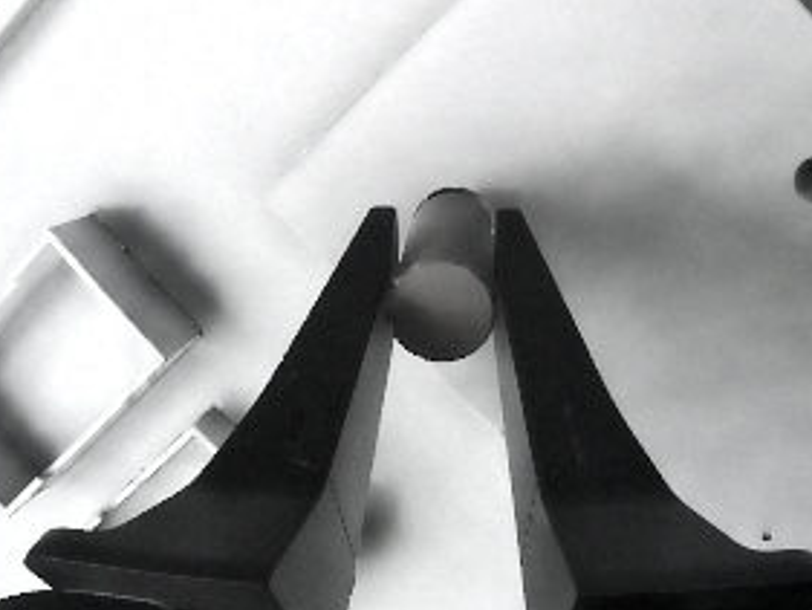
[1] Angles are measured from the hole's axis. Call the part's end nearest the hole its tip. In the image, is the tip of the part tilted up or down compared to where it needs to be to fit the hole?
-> up
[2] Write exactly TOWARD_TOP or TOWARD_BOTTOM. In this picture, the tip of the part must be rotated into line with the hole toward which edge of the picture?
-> TOWARD_BOTTOM
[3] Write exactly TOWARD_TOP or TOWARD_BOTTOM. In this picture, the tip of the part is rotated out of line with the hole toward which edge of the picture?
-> TOWARD_TOP
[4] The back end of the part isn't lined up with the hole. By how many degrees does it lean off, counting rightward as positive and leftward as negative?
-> +4.2°
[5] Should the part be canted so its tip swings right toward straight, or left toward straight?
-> Right
